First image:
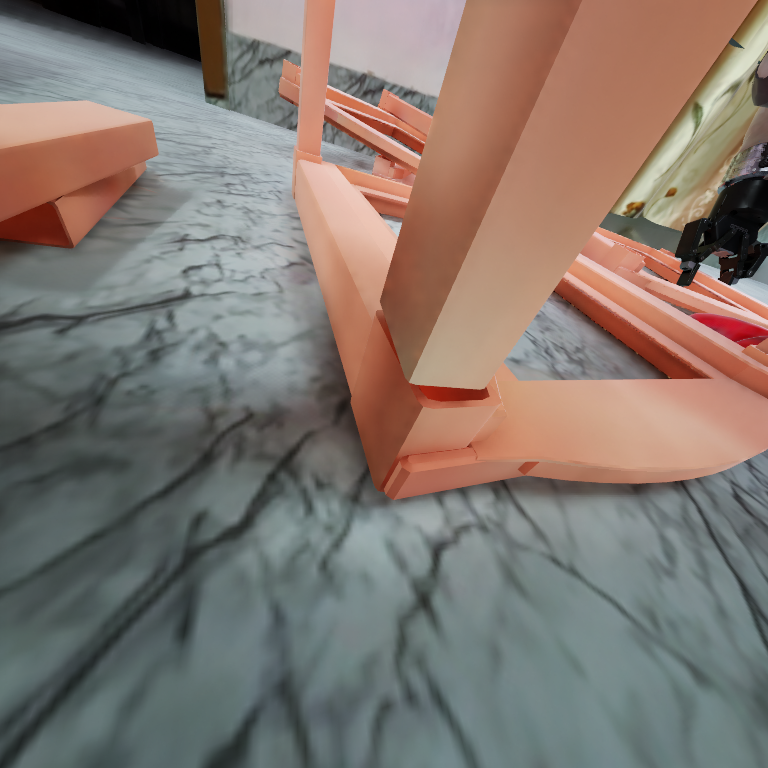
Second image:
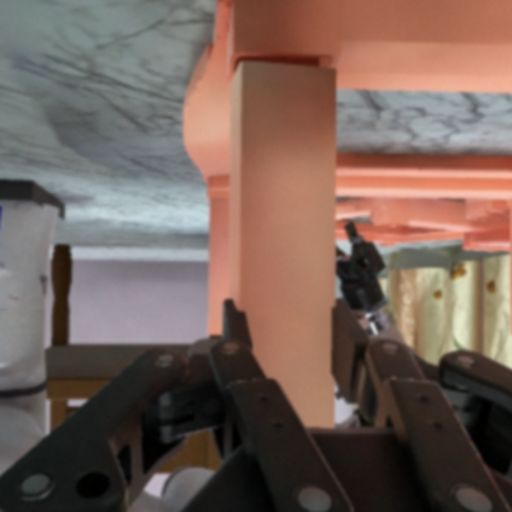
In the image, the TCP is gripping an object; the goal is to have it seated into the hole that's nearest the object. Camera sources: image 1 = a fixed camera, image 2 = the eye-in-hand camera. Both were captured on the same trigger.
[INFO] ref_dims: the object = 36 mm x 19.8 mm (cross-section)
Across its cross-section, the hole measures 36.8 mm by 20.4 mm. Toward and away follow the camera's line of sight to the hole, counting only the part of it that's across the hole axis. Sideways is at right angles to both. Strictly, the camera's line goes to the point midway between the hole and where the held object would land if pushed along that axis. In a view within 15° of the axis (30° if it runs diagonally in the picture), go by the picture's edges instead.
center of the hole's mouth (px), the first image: (432, 352)
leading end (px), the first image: (426, 338)
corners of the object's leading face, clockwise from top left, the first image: (378, 297), (438, 308), (487, 390), (407, 384)
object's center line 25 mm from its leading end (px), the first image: (470, 238)
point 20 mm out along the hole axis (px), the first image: (464, 285)
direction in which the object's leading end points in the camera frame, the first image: [-0.27, 0.71, 0.65]
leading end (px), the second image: (281, 77)
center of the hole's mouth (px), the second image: (281, 69)
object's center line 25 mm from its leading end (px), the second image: (281, 143)
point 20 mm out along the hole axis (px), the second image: (280, 120)
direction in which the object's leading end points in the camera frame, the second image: [0.01, -1.00, 0.02]
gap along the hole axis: 5.0 mm
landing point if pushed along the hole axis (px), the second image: (281, 64)
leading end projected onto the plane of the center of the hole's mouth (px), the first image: (419, 353)
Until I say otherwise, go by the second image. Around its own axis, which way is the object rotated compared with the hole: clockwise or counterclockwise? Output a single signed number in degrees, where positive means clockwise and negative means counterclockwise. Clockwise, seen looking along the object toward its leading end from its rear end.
6.6
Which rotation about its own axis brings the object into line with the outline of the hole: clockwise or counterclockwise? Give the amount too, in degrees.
6.6° counterclockwise
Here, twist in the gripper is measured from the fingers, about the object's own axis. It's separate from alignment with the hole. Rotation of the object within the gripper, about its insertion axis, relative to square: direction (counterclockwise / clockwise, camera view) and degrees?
clockwise, 7.5°
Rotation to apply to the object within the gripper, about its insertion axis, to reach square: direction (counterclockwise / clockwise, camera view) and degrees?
counterclockwise, 7.5°
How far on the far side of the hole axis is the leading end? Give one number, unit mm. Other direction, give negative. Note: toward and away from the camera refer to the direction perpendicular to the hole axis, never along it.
-4.4
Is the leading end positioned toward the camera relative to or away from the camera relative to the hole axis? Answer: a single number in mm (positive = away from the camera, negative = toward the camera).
-4.4
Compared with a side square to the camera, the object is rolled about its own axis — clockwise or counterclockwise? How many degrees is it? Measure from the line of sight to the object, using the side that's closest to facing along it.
17.6° clockwise
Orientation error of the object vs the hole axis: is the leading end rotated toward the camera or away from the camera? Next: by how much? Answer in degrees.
0.1° toward
